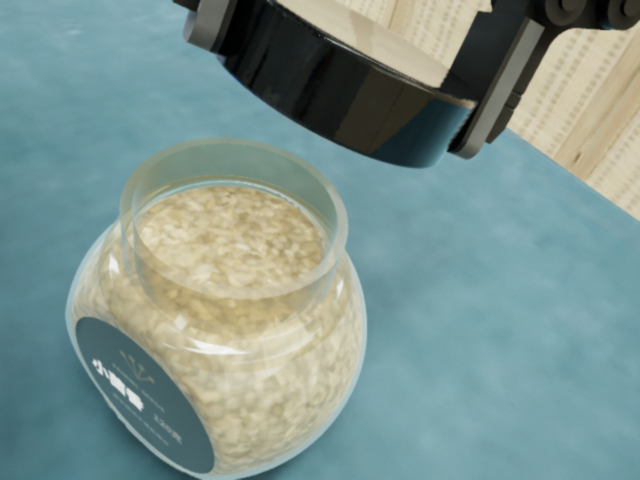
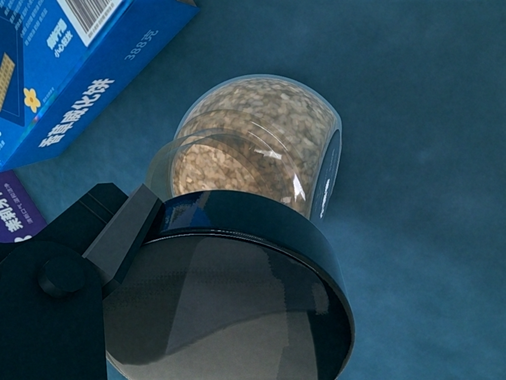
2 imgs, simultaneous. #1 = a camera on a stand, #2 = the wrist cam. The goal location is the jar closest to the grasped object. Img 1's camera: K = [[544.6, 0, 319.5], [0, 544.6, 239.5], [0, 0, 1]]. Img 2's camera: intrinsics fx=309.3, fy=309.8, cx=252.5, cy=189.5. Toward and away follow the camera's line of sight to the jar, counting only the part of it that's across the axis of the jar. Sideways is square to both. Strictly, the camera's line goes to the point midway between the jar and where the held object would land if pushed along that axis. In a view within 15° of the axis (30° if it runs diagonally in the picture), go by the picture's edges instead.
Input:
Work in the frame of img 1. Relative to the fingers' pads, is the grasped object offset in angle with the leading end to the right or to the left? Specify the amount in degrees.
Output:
0 degrees

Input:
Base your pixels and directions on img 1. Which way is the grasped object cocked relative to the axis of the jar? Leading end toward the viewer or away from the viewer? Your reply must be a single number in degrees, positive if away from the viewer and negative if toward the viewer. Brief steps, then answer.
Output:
If it were straight, the grasped object would be seen about 59° from end-on
It's seen about 76° from end-on
Its rear end leans 76 - 59 = 17° away from the viewer, so its leading end points toward the viewer
So: -17

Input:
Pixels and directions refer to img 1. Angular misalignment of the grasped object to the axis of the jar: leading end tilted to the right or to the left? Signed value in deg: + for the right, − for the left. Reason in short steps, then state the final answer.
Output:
Leading end at (329, 98)
10 mm back along its center line: (347, 63)
If it were straight, that would be at (338, 63)
The difference has a component of 9.4 px to the right
At about 3.95 px/mm, that's 9.4 / 3.95 = 2.4 mm
Its rear end leans asin(2.4 / 10) = 14° that way, so its leading end points to the left
So: -14

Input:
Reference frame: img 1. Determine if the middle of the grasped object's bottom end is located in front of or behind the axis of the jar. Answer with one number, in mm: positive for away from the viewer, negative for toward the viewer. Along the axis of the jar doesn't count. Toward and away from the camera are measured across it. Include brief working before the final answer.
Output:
Img 1: leading end at (329, 98), jar at (239, 207)
Img 2: leading end at (229, 286), jar at (205, 212)
Let g be the gap along the axis, d the offset away from img 1's camera, and s the offset to the right in img 1
s ≈ 17.8 mm
In img 1 it looks 32.0 mm out along the axis: 0.72 g + 0.69 d - 0.06 s = 32.0
In img 2 it looks 7.7 mm out along the axis: 0.67 g - 0.72 d + 0.18 s = 7.7
Solving: g = 27.4 mm, d = 19.3 mm
So: 19.3

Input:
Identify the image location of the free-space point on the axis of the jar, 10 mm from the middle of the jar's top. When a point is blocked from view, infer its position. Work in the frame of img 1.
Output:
(243, 180)

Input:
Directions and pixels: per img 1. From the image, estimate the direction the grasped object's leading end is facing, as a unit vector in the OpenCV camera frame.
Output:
[-0.45, 0.77, 0.46]

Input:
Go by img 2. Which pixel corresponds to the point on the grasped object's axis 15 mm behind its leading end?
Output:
(221, 328)

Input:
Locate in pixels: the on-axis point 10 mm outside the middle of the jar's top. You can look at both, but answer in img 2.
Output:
(190, 223)

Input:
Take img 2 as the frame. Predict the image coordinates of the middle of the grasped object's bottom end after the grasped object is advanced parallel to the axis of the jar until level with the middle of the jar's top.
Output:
(263, 241)

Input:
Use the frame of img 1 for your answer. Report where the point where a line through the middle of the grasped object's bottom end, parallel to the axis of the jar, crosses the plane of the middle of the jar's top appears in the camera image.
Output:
(309, 176)

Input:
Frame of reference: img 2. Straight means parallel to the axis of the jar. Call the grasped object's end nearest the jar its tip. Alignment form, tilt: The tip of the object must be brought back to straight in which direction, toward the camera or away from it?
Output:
The tip must be brought back 9° toward the camera.
